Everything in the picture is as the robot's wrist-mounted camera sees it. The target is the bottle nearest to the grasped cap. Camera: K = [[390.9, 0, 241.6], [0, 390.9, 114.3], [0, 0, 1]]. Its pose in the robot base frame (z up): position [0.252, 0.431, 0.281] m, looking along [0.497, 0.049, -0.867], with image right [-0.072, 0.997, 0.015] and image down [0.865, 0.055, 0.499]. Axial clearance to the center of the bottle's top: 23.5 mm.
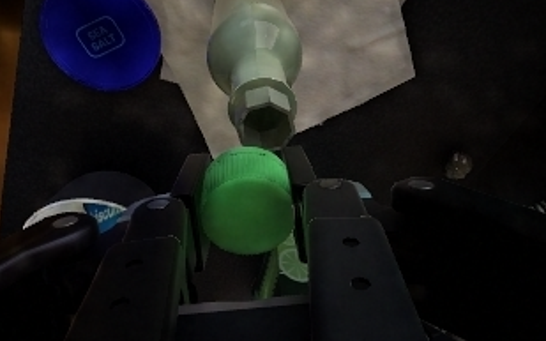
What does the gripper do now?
Tilt the grasped cap's back end 7° away from the camera, pivoting on its leading end. Move the grasped cap 7.4 mm right and 4.5 mm toward the camera. Then push it straight on.
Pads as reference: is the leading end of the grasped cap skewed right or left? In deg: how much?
left, 1°
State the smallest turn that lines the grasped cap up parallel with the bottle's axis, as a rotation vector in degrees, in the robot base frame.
[0, 7, 0]
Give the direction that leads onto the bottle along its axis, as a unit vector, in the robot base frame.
[0.00, 0.00, -1.00]
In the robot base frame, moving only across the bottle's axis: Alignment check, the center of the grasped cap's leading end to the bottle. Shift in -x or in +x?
-x
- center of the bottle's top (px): (265, 128)
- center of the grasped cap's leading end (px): (247, 185)
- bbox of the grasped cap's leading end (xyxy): [203, 146, 290, 221]
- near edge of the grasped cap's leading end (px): (243, 146)
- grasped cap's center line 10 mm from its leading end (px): (248, 205)
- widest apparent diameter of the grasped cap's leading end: 88 px
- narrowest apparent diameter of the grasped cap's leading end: 74 px
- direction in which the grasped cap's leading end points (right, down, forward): [-0.02, -0.38, 0.92]
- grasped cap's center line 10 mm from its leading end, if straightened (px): (248, 209)
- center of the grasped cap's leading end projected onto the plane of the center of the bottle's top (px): (245, 141)
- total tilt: 7°
